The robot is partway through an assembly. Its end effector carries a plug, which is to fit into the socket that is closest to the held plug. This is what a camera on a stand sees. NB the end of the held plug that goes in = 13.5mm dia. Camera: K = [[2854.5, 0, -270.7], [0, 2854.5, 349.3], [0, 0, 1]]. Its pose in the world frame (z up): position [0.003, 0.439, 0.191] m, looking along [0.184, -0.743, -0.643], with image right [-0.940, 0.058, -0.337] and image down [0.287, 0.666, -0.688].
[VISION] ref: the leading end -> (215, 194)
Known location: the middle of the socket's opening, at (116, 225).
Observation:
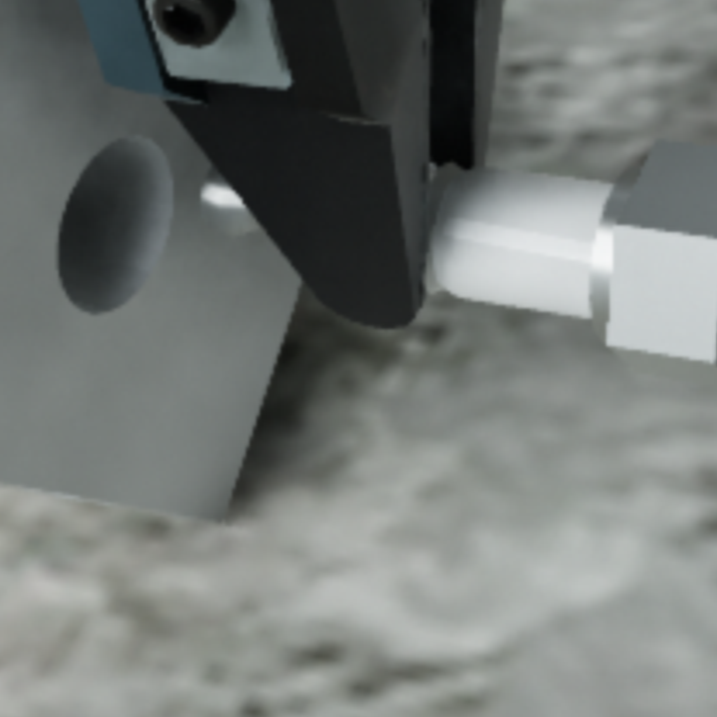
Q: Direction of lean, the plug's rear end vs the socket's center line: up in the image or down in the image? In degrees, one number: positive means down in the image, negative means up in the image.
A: -7.6

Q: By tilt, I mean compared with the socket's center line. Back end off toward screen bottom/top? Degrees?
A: Toward screen top, 7.6°

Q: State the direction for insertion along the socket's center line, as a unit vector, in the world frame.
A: [0.70, -0.72, 0.00]

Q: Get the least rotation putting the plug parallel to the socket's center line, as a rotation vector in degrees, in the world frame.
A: [1, 1, -11]

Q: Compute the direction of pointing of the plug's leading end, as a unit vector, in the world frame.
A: [0.82, -0.57, 0.02]

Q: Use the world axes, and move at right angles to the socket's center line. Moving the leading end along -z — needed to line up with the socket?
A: No

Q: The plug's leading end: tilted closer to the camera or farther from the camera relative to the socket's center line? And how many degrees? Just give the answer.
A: 7.7° closer

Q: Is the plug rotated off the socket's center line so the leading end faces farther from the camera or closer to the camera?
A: Closer

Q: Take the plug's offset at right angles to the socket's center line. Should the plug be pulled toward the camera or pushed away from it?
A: pulled

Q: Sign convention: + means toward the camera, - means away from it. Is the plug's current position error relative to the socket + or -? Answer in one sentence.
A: The error is -.
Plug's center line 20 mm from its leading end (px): (446, 228)
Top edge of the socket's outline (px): (144, 136)
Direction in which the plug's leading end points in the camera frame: [-0.81, -0.16, 0.56]
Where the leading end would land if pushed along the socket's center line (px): (187, 186)
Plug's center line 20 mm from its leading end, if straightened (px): (423, 256)
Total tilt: 10.8°
